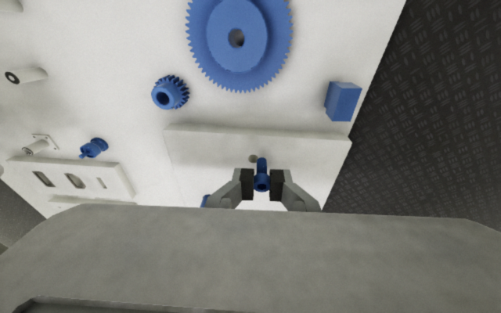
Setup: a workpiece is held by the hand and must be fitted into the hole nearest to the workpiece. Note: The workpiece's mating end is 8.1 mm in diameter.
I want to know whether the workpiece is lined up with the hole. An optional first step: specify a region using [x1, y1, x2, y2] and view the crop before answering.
[200, 110, 300, 210]
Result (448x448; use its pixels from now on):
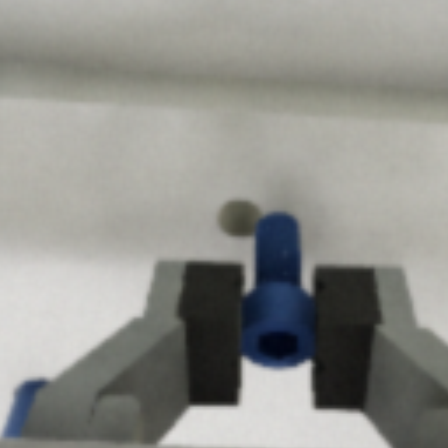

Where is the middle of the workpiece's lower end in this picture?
x=277, y=226

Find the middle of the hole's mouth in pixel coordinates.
x=240, y=219

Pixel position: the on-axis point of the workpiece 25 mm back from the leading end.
x=277, y=331

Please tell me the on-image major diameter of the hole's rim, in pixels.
46 px

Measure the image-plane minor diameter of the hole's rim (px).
37 px

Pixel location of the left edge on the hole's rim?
x=217, y=218

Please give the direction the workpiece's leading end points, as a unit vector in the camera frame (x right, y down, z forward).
[0.05, -0.65, 0.76]

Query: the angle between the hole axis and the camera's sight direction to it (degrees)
37°

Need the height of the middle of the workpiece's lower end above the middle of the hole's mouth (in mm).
4.8 mm

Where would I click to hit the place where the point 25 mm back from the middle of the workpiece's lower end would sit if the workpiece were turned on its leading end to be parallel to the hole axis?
x=275, y=322

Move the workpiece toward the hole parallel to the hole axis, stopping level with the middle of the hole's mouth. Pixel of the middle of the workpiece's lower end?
x=277, y=211

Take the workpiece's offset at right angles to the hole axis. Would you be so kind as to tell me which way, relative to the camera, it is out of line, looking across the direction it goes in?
Toward the camera

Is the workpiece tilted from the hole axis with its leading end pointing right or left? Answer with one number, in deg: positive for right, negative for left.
-1

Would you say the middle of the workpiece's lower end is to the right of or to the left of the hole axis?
Right

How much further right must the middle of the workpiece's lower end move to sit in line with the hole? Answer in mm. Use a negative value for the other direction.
-7.1

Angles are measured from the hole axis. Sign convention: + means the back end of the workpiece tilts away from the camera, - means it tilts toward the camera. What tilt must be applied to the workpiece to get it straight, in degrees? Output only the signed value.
-5

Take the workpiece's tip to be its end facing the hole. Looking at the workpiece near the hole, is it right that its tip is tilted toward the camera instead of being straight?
Yes
